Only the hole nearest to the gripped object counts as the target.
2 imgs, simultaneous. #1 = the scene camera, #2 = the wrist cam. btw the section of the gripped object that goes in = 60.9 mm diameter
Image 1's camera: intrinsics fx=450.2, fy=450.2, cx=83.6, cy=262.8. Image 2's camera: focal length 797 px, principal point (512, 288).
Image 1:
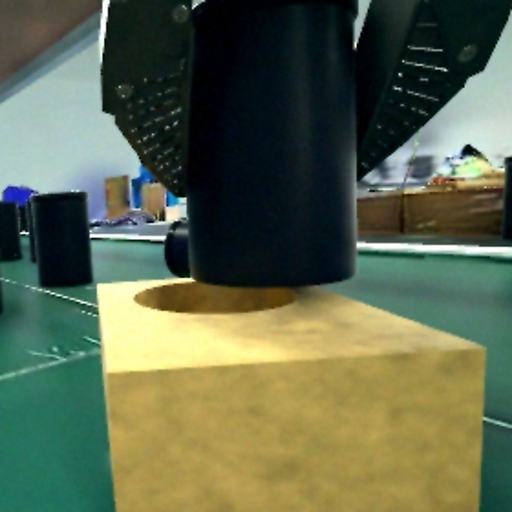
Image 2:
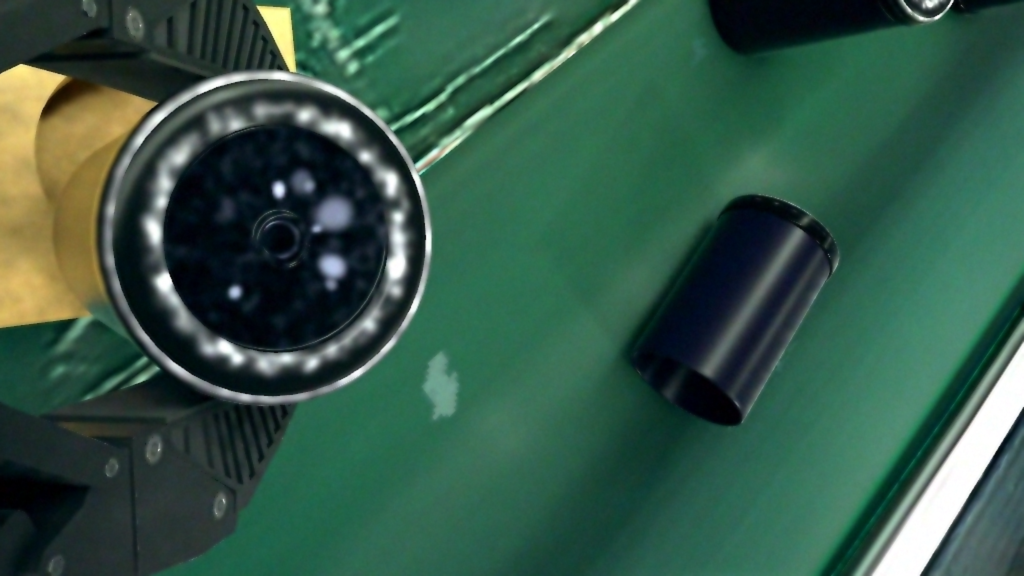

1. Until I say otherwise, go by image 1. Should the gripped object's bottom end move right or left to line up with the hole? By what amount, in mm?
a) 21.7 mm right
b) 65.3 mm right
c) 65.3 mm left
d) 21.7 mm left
d

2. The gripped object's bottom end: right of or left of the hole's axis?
right

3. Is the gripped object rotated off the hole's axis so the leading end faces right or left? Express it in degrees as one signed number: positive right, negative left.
+0.8

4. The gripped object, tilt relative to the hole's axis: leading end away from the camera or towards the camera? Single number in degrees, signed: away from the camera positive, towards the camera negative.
-0.5
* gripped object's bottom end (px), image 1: (268, 274)
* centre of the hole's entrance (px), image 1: (212, 294)
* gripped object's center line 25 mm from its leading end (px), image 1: (266, 211)
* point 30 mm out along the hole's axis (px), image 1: (209, 220)
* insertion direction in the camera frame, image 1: [0.07, 0.99, 0.13]
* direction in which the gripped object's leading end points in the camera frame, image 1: [0.08, 0.99, 0.11]
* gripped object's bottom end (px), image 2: (173, 236)
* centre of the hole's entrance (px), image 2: (159, 159)
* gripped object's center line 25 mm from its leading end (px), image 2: (193, 237)
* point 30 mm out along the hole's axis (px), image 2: (181, 151)
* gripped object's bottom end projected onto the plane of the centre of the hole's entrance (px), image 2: (168, 236)
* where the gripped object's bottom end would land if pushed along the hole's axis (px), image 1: (268, 290)

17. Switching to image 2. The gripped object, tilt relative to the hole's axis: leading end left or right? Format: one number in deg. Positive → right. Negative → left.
-0.7
